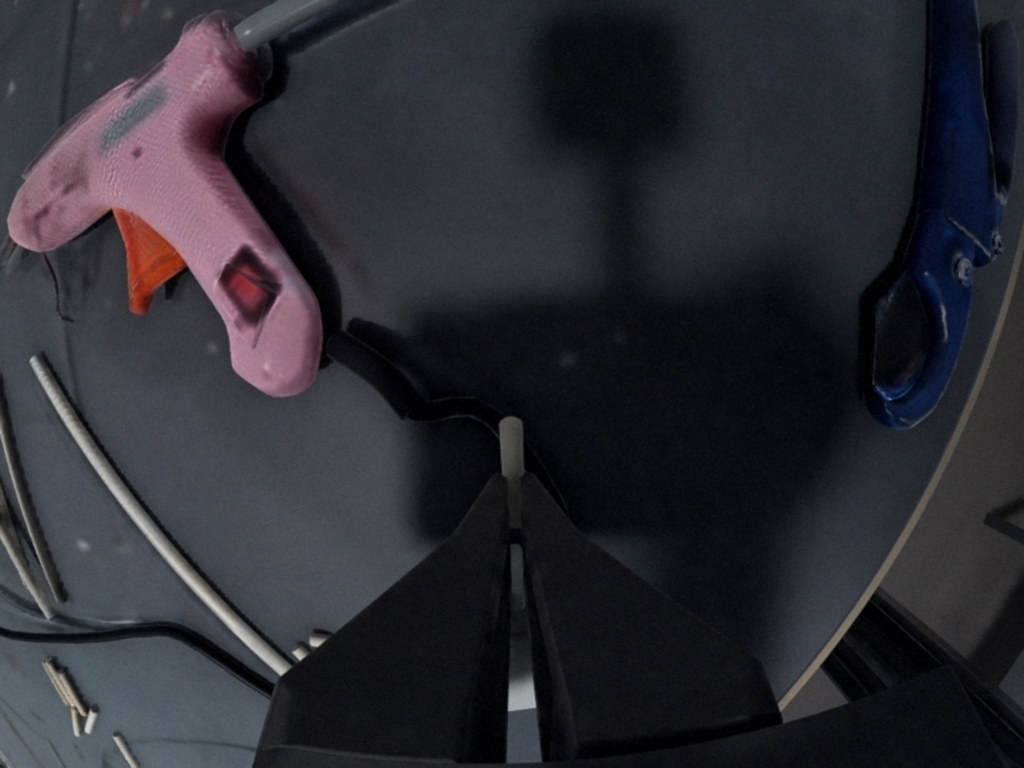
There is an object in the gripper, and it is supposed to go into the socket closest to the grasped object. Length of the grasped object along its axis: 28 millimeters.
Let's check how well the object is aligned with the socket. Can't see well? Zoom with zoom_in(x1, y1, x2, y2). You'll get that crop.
zoom_in(360, 370, 650, 660)
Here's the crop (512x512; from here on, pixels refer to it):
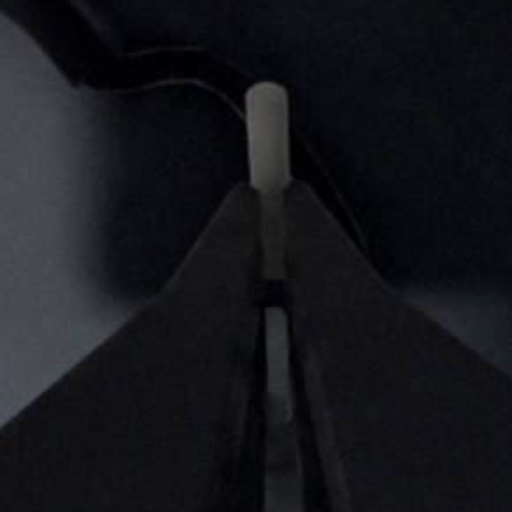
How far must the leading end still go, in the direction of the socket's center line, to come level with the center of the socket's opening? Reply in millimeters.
19.5 mm
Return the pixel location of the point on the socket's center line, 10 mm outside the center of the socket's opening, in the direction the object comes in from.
[267, 346]
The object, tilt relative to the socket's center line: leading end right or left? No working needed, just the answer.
Right
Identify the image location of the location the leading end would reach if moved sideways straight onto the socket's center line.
[274, 282]
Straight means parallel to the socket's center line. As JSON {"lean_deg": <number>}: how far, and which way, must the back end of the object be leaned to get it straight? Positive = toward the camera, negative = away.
{"lean_deg": -20}
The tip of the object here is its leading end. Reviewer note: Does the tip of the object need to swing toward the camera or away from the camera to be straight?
The tip needs to swing 20° toward the camera.
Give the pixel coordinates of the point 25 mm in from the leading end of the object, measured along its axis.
[267, 112]
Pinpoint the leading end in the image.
[274, 270]
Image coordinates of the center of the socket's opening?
[259, 408]
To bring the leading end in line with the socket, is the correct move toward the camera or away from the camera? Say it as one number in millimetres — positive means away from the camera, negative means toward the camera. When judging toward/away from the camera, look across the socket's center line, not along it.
-3.6
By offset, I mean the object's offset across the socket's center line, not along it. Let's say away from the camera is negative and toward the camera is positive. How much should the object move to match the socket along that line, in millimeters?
+3.6 mm
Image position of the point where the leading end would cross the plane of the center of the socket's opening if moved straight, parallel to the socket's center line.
[259, 394]
